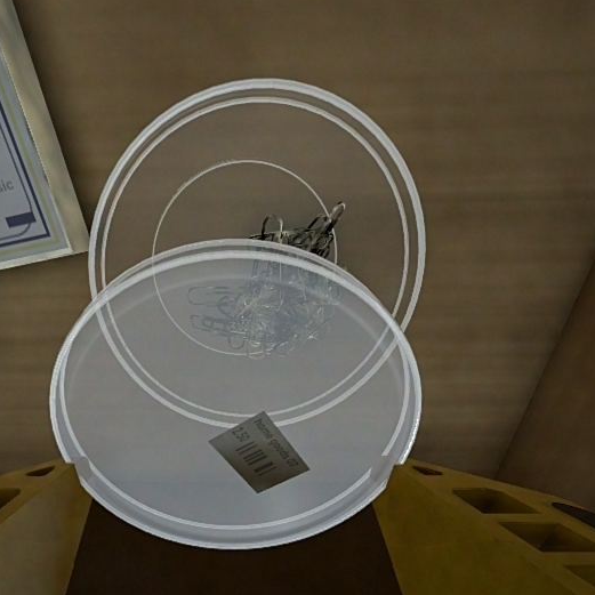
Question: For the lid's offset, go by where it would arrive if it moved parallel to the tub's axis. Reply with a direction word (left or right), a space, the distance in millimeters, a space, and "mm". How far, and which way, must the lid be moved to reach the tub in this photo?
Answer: right 10.0 mm
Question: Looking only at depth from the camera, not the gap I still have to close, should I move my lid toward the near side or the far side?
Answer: Toward the near side.
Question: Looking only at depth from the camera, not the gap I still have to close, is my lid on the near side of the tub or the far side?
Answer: It's on the far side.
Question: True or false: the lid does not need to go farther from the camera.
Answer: True
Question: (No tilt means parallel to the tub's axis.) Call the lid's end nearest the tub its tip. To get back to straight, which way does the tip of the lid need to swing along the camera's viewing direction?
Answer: Away from the camera
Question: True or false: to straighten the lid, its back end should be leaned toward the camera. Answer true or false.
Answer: true
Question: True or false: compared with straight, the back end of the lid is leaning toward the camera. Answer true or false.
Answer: false
